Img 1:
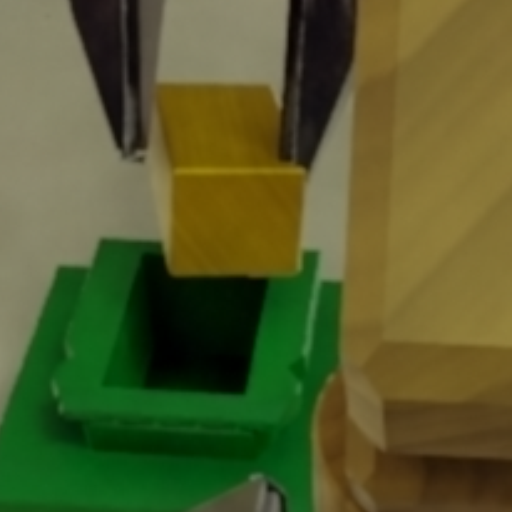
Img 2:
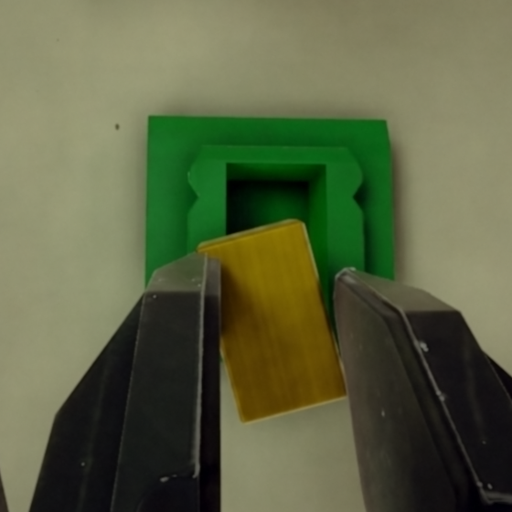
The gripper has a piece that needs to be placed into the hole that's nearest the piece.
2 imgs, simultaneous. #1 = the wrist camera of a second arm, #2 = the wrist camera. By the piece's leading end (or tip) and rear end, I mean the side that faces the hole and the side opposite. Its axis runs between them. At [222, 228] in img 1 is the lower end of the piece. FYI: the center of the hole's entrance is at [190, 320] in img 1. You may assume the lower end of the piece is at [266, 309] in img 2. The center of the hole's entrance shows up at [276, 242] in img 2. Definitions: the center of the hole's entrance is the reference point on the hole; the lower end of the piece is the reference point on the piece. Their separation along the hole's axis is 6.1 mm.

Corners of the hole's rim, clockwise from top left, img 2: [225, 161], [326, 163], [329, 325], [224, 324]
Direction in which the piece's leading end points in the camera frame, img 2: [0.02, 0.01, 1.00]
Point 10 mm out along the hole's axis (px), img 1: [185, 254]
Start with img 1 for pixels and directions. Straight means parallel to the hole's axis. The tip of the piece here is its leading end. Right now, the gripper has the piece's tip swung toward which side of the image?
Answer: Left
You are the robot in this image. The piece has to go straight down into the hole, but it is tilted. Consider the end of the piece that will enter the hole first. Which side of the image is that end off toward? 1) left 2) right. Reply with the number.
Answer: 1
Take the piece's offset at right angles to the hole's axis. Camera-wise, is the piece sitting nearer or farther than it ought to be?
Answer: farther
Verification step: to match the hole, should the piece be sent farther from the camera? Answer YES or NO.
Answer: NO
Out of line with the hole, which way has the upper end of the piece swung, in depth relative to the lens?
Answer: Away from the lens
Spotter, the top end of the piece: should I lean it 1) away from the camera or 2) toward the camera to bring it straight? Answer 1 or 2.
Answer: 2
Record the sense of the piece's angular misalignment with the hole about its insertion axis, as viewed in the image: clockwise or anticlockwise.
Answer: anticlockwise
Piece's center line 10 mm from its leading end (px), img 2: [270, 318]
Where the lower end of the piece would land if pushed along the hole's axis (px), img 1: [224, 268]
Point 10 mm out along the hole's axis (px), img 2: [285, 236]
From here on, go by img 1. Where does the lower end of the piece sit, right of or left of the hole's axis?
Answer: Right
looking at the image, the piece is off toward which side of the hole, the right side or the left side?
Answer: the right side
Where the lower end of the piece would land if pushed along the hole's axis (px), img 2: [261, 310]
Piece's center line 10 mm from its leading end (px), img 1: [224, 155]
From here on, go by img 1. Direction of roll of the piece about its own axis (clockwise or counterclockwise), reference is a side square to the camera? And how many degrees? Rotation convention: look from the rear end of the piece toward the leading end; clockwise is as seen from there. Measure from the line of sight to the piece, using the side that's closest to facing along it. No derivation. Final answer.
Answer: Counterclockwise, 8 degrees
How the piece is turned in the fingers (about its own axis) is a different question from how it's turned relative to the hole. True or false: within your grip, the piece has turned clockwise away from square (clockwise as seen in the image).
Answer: False
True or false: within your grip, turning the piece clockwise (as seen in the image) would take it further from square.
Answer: False
